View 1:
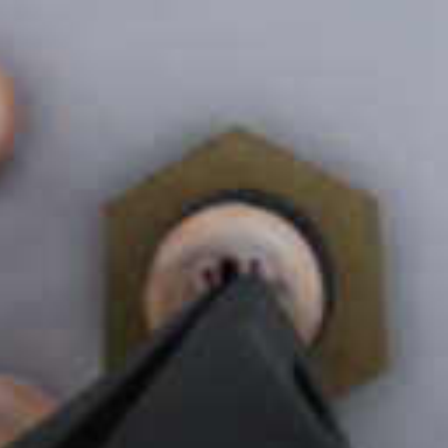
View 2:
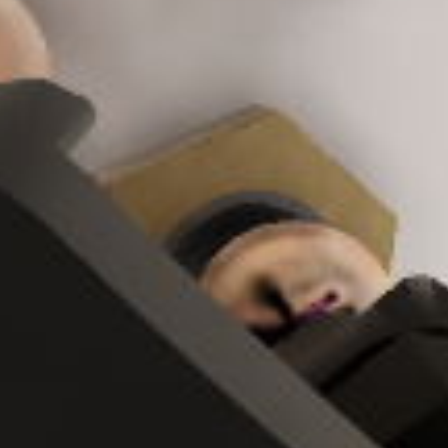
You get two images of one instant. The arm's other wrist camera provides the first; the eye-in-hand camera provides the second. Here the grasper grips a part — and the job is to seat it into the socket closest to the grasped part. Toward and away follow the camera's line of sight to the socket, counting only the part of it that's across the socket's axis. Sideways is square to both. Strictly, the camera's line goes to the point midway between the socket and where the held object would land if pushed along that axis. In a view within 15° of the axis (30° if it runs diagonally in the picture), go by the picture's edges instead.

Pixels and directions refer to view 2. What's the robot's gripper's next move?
Swing the part's back end 8 deg toward the top of the picture and 16 deg away from the viewer, pivoting on its leading end. Then push it straight in.
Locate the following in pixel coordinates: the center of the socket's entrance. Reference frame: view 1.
(241, 283)
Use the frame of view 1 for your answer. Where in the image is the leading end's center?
(238, 285)
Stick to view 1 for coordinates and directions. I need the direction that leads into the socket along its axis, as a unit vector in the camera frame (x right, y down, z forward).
[0.11, 0.21, 0.97]
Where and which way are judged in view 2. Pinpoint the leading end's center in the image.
(288, 312)
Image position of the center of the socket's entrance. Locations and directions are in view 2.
(250, 296)
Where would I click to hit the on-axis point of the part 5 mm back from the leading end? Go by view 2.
(295, 320)
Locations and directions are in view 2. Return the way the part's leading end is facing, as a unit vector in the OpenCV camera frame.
[-0.29, 0.03, 0.96]
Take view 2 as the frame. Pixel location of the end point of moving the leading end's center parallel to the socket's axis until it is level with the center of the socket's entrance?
(252, 294)
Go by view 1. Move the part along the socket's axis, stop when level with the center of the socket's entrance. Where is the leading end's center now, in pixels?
(240, 282)
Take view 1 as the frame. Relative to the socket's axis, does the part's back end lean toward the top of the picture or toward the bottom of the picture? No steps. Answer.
down
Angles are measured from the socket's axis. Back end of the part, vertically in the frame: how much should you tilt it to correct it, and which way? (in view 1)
16°, up
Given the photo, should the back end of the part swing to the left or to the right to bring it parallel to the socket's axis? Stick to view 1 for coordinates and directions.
right
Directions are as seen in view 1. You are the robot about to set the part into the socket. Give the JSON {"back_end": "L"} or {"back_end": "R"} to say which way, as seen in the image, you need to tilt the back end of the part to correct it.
{"back_end": "R"}
